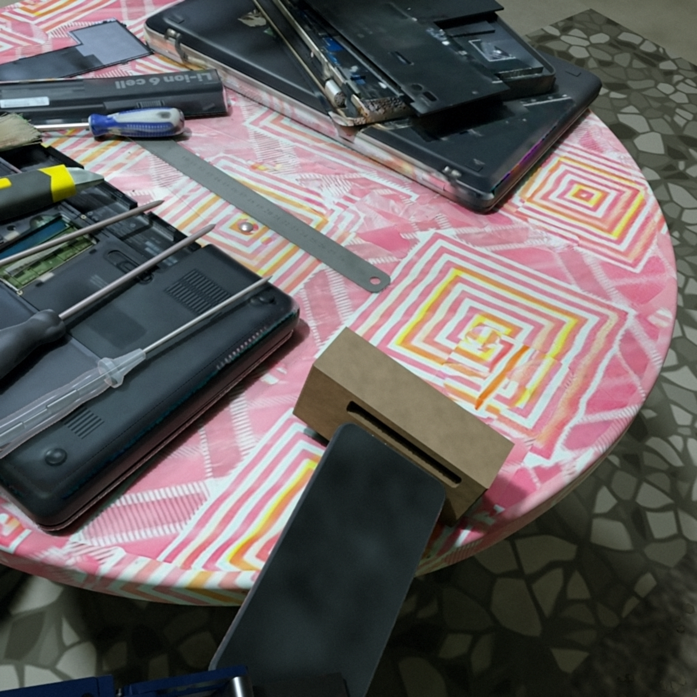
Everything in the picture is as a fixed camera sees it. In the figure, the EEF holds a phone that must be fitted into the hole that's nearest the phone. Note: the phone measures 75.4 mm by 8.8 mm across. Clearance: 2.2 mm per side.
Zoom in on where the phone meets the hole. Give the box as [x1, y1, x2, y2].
[180, 317, 560, 697]
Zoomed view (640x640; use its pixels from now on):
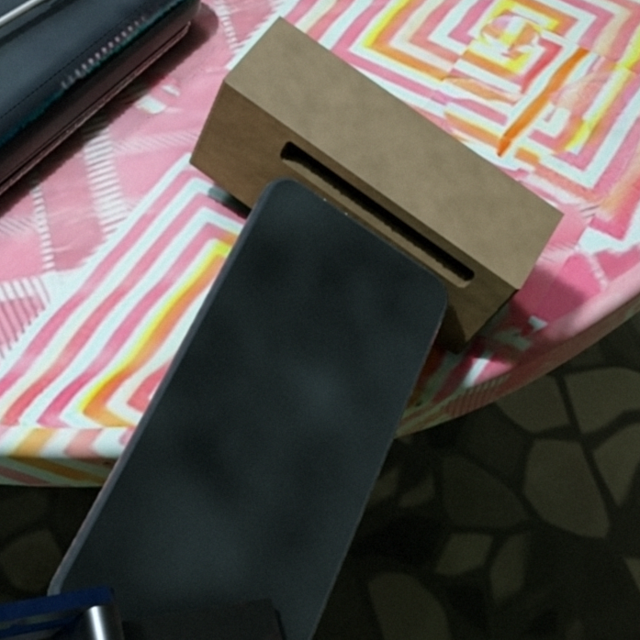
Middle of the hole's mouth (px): [375, 214]
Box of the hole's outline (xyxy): [277, 138, 477, 290]
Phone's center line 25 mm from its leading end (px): [336, 288]
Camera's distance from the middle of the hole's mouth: 48.4 cm
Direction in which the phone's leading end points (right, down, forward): [0.40, -0.68, 0.61]

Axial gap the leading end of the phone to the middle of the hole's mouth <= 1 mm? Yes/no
No
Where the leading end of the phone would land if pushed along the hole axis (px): [375, 214]
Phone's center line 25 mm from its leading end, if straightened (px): [327, 281]

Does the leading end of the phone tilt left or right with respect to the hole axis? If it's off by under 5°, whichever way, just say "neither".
Left

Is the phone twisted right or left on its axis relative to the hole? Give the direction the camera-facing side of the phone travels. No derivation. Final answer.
Right

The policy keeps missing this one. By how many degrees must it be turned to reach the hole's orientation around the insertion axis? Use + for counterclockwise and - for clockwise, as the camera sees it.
10.7°
